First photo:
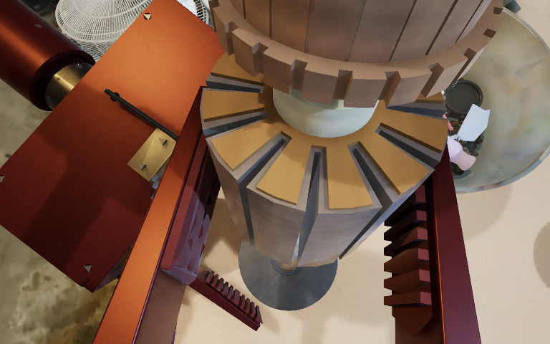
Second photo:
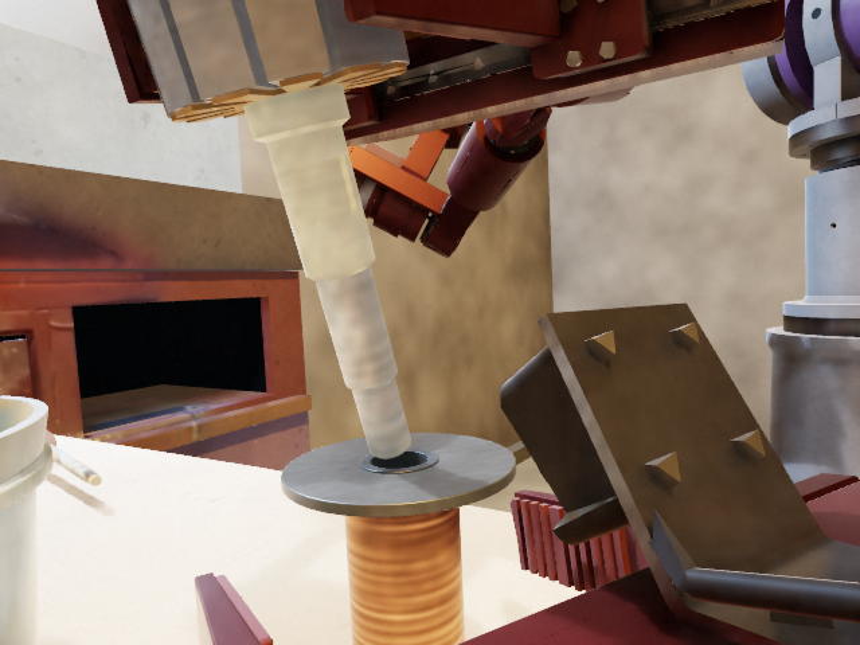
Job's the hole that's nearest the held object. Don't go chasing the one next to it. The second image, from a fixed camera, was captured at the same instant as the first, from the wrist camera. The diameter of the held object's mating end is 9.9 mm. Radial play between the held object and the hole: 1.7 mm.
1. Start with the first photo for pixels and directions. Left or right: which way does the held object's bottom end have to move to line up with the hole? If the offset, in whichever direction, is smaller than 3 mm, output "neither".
neither

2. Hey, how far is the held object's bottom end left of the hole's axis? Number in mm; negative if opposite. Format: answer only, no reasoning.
-0.4

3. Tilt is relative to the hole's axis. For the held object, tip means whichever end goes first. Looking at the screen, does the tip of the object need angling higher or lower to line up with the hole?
Higher

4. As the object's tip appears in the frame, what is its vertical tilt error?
Tip tilted down

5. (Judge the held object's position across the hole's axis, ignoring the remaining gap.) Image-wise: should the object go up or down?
Down

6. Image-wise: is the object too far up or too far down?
Too far up

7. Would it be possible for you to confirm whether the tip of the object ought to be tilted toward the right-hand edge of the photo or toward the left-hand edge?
It ought to be tilted toward the right-hand edge.

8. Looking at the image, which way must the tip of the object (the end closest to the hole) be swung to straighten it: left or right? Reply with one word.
right
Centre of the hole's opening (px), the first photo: (287, 257)
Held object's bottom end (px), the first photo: (288, 252)
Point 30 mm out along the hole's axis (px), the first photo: (287, 264)
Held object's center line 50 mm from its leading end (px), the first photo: (295, 222)
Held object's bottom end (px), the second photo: (391, 449)
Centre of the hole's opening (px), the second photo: (399, 459)
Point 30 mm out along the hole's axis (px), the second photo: (393, 334)
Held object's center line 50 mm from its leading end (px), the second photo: (334, 243)
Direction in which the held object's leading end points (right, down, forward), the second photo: [0.22, 0.92, 0.33]
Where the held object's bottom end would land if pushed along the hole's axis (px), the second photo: (392, 463)
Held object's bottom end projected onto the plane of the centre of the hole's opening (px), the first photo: (288, 252)
